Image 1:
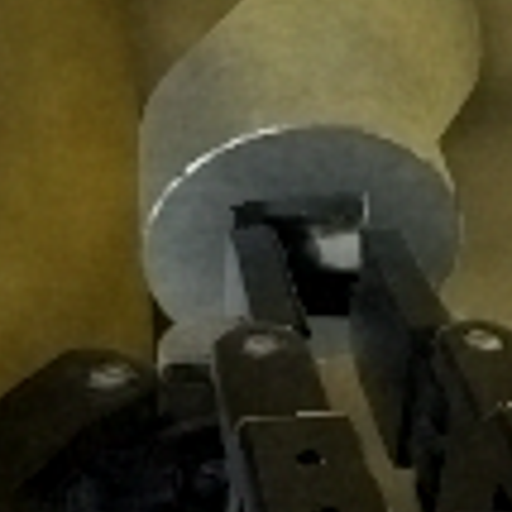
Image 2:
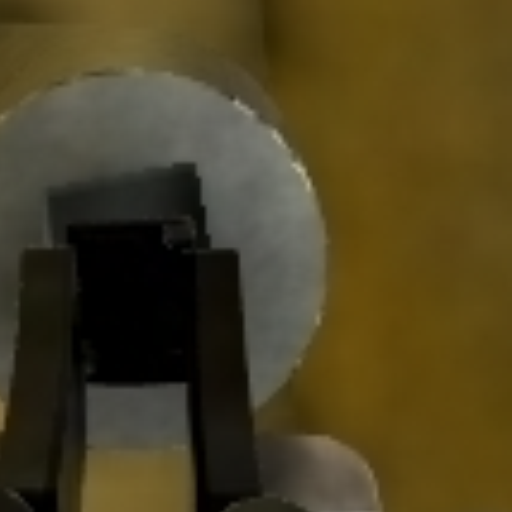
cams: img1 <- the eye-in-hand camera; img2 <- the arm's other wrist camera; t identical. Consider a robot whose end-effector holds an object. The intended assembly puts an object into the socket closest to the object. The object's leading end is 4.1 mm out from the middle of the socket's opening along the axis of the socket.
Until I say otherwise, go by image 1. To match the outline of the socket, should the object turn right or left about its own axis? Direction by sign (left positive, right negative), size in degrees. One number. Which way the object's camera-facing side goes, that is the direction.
+9
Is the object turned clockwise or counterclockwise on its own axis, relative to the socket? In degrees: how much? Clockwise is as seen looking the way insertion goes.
clockwise, 9°
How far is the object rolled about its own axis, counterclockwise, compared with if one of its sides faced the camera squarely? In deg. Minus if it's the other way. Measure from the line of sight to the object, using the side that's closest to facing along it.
-14
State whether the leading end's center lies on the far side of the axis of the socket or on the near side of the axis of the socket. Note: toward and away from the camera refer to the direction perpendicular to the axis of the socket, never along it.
near side
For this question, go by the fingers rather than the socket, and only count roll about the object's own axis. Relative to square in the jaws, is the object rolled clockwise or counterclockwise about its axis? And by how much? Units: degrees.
clockwise, 1°
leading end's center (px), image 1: [309, 265]
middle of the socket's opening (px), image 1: [304, 256]
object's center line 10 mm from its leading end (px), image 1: [316, 305]
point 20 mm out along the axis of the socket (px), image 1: [320, 345]
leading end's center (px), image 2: [128, 290]
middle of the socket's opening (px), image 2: [129, 265]
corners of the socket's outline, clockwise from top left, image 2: [33, 186], [195, 161], [226, 344], [65, 368]
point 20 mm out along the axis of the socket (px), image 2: [126, 328]
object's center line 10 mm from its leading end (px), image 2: [128, 327]
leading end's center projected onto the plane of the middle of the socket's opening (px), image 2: [129, 278]
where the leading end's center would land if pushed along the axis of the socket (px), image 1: [306, 247]
